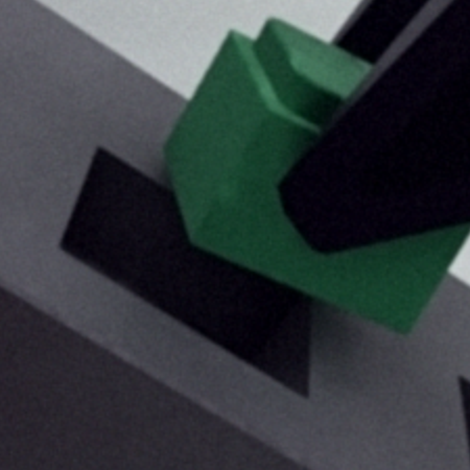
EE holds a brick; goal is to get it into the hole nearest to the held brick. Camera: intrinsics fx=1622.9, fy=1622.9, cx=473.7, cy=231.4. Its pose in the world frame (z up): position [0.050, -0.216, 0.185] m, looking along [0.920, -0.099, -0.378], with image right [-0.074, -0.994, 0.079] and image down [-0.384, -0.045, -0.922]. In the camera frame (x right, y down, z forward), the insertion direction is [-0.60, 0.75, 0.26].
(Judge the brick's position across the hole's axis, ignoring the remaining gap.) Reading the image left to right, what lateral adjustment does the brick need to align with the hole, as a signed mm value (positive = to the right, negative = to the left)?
-6 mm

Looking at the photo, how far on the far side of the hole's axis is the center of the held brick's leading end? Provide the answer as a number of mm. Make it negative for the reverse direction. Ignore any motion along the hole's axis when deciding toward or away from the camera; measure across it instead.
+15

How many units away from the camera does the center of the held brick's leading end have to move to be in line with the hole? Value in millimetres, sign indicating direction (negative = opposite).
-15

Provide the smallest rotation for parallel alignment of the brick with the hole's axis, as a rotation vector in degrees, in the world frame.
[6, -3, -2]

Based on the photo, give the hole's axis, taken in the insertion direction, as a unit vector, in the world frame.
[0.00, 0.54, -0.84]

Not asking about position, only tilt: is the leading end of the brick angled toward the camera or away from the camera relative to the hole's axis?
Toward

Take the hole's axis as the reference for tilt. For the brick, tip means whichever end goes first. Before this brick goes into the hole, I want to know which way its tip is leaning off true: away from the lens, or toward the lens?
Toward the lens

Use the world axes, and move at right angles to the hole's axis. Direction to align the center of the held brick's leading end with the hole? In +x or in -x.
-x

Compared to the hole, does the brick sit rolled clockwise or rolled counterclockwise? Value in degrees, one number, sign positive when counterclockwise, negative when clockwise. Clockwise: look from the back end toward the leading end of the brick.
+11

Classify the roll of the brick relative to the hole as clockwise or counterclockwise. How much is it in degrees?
11° counterclockwise

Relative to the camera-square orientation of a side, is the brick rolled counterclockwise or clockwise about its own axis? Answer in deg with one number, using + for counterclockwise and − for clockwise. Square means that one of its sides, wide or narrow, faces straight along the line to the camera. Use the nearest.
+21

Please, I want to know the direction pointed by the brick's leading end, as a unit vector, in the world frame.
[-0.07, 0.45, -0.89]

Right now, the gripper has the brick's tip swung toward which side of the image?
Right

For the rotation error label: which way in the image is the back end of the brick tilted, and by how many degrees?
Left, 6°

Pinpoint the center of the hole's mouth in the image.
(197, 265)

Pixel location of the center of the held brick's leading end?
(281, 239)

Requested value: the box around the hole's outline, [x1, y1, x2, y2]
[57, 144, 311, 401]

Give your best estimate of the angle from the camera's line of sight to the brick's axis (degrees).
73

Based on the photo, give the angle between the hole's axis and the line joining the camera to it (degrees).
68

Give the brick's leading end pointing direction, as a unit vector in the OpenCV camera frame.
[-0.52, 0.83, 0.23]

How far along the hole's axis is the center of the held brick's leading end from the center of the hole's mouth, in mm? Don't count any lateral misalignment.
4 mm

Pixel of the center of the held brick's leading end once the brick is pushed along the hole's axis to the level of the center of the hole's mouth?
(264, 261)
